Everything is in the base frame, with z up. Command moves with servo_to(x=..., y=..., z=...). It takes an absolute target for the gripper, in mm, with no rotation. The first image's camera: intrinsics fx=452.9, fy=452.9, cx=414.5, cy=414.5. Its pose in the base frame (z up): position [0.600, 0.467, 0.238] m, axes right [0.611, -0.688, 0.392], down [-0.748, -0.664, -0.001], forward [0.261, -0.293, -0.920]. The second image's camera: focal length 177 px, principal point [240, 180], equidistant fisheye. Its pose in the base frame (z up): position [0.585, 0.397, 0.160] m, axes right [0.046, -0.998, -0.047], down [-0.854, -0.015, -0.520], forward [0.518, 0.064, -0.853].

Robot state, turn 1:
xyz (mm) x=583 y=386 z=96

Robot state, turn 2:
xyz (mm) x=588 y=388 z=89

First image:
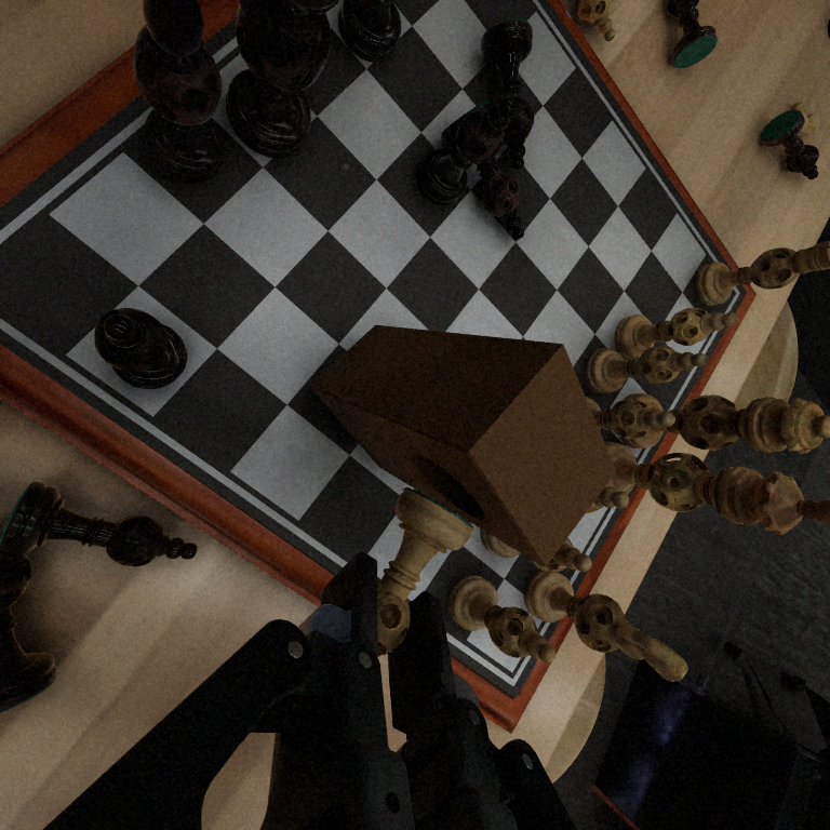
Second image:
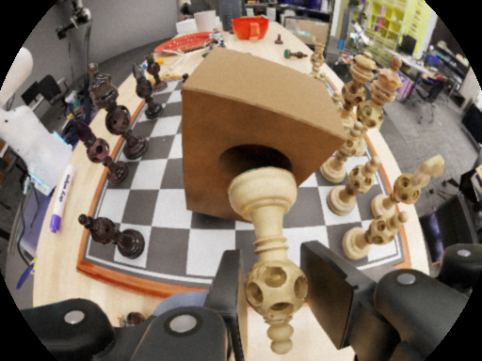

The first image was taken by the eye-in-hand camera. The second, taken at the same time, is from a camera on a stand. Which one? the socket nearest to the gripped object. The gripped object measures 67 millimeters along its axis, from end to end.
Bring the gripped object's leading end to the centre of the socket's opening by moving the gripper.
servo_to(x=595, y=391, z=91)
